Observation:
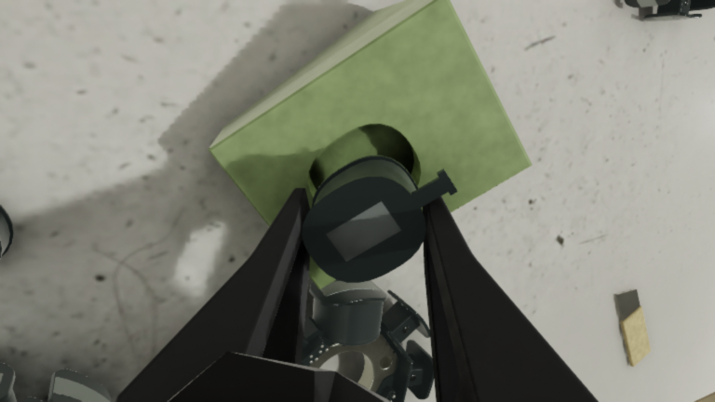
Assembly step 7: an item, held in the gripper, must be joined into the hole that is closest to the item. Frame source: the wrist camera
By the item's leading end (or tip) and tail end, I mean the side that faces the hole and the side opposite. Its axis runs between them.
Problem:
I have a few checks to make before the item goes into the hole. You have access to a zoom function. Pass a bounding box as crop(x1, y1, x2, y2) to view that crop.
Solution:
crop(280, 100, 480, 300)
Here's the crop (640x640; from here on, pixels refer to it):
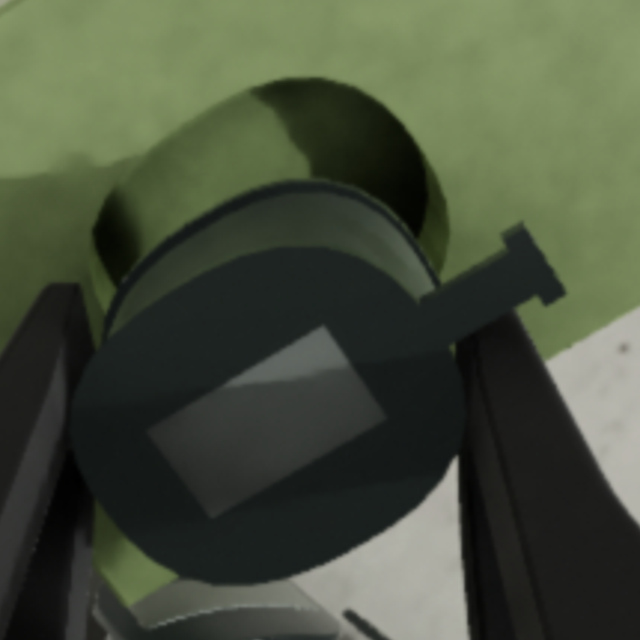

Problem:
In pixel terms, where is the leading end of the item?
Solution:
x=275, y=335

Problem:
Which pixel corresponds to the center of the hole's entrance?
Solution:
x=270, y=248

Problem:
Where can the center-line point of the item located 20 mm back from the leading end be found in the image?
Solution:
x=266, y=422

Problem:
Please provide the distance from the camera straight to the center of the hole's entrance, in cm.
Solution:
16.0 cm

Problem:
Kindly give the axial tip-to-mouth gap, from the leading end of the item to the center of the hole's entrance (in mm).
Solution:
12.9 mm

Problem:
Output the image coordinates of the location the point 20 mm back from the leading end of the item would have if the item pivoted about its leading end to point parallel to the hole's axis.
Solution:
x=297, y=427

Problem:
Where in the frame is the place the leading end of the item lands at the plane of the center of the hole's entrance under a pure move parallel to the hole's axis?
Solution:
x=263, y=287

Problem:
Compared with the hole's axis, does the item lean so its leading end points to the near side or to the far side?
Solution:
Far side

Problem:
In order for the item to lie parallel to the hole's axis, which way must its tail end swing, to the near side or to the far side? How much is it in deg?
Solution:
Far side, 3.1°

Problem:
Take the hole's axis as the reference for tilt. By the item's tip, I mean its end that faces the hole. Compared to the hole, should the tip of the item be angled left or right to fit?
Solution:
Left.

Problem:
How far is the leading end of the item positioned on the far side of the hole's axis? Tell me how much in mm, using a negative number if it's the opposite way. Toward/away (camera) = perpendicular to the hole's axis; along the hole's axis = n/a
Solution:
4.0

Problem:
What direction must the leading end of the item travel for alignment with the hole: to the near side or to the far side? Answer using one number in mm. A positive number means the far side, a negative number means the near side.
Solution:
-4.0
